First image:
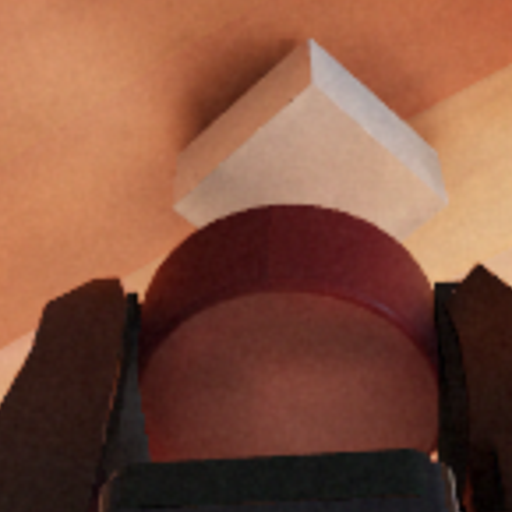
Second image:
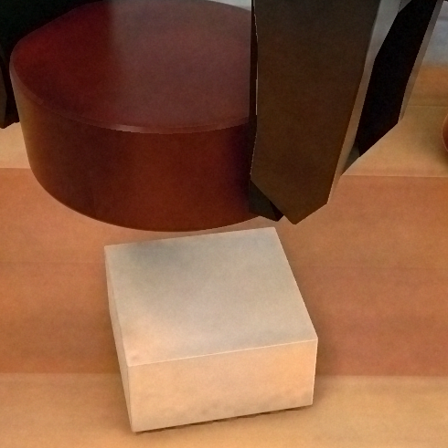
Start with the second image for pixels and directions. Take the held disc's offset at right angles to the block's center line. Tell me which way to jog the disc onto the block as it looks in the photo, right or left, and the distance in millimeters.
Right, 4.7 millimeters
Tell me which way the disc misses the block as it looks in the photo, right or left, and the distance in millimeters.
Left, 4.7 millimeters
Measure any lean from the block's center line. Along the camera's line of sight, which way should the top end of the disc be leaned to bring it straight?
Toward the camera
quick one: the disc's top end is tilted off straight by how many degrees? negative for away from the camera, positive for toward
-2°
